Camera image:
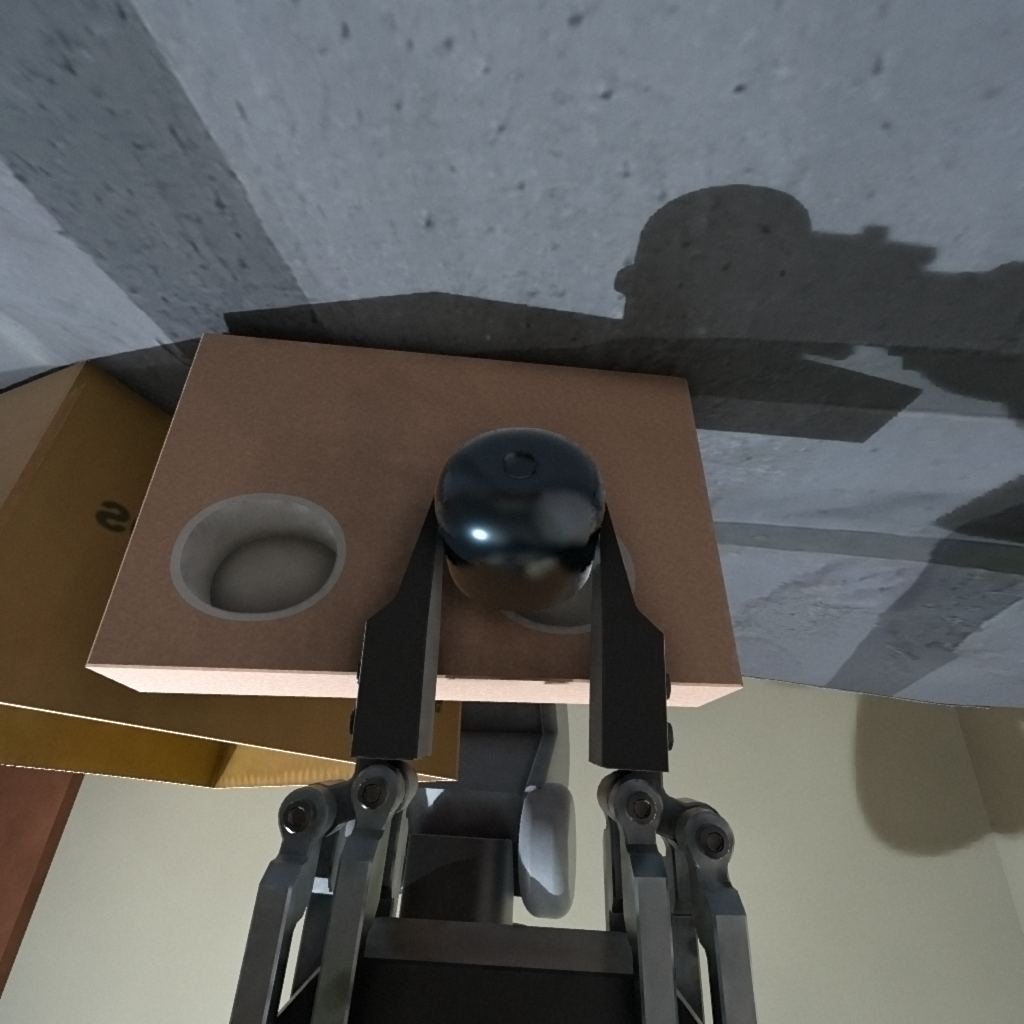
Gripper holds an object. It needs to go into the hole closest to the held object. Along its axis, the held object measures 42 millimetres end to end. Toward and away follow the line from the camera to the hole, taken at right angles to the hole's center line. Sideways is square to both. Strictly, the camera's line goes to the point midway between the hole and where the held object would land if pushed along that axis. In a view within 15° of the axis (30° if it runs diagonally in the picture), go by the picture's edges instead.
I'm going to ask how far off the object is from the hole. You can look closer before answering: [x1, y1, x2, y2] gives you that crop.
[340, 330, 740, 730]
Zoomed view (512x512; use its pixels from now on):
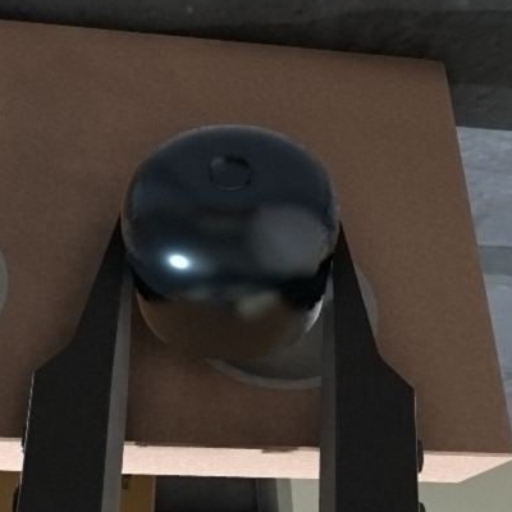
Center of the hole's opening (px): (280, 306)
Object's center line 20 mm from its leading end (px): (230, 239)
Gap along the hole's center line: 7.7 mm
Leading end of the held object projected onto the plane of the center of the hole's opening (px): (225, 302)
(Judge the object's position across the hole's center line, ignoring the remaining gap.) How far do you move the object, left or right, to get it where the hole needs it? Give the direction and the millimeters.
11.1 mm right
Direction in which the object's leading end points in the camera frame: [0.01, 0.49, 0.87]
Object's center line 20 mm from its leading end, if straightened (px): (245, 241)
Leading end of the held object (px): (230, 287)
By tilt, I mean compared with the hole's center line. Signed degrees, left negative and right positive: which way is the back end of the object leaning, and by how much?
-8°
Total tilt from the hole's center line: 8 degrees
